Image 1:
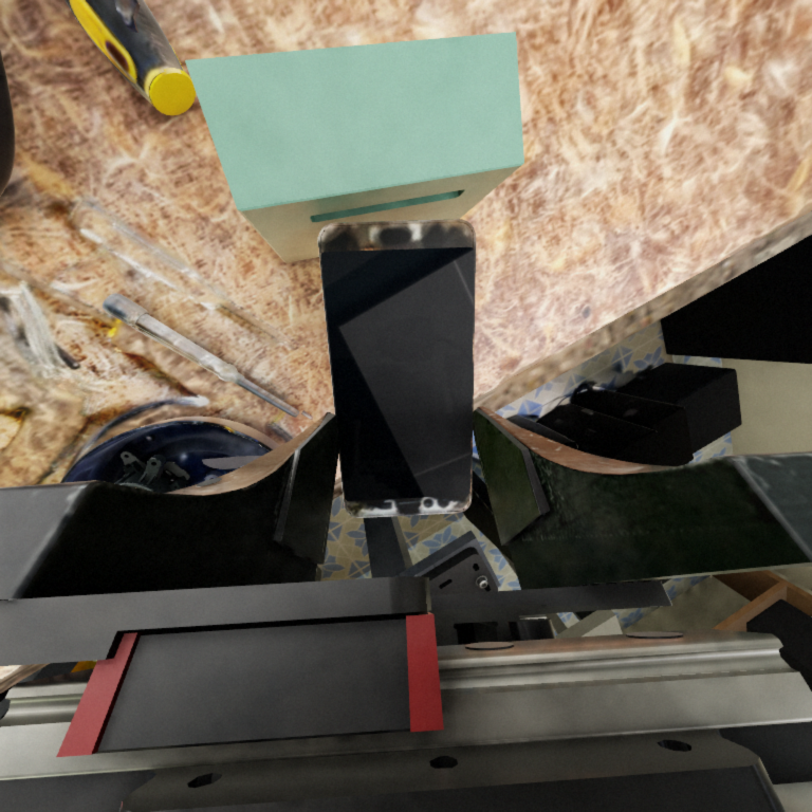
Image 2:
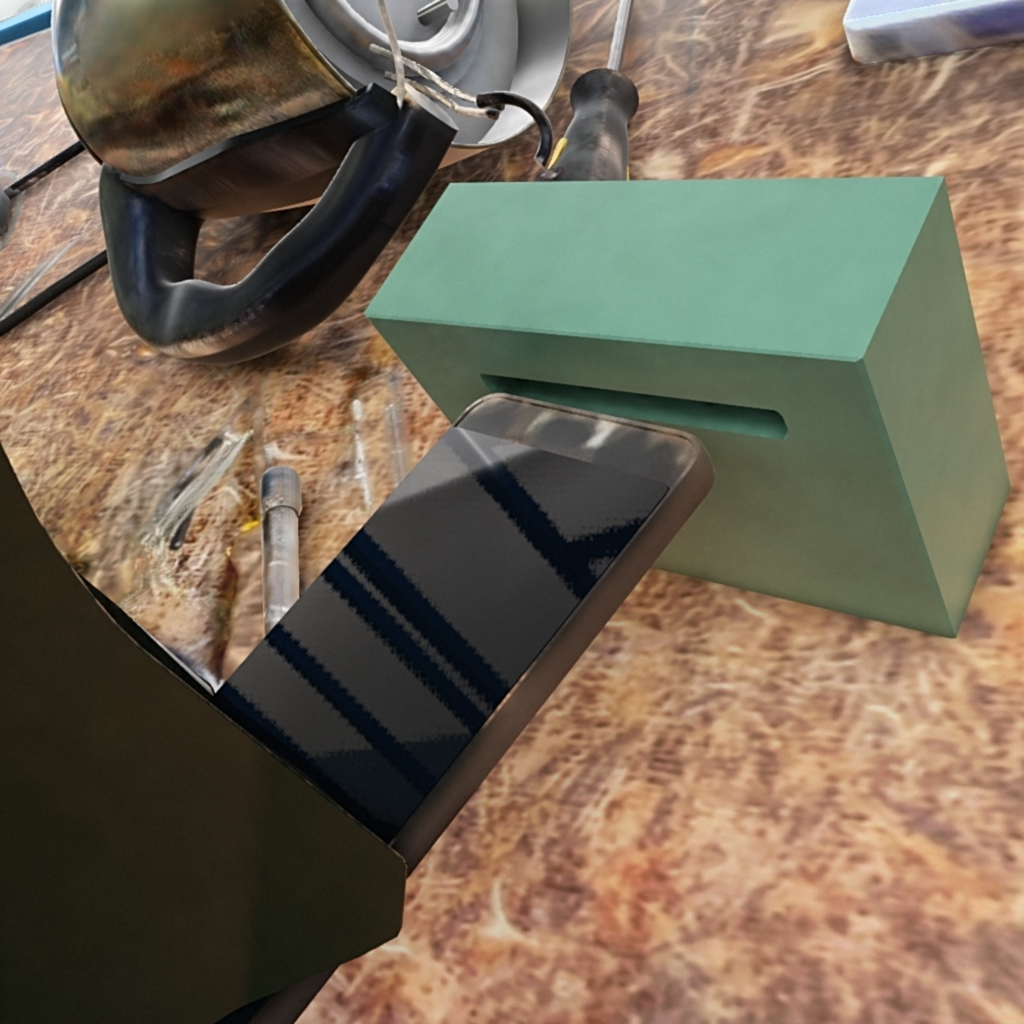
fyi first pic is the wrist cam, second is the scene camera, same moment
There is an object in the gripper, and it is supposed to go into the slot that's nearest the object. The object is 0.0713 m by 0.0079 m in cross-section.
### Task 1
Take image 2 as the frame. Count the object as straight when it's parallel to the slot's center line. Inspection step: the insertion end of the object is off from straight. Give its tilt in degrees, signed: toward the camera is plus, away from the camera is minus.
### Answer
4°

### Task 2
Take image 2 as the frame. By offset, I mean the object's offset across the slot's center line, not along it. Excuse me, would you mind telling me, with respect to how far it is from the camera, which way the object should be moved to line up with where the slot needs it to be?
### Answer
Farther from the camera

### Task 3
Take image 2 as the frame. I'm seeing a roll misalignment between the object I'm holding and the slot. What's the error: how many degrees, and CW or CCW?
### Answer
11° CCW

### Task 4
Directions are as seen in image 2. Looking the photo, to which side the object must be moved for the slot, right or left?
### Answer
Right

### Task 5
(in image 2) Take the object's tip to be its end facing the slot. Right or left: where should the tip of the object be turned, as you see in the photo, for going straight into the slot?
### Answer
left

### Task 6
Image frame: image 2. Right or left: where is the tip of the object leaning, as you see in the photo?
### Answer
right
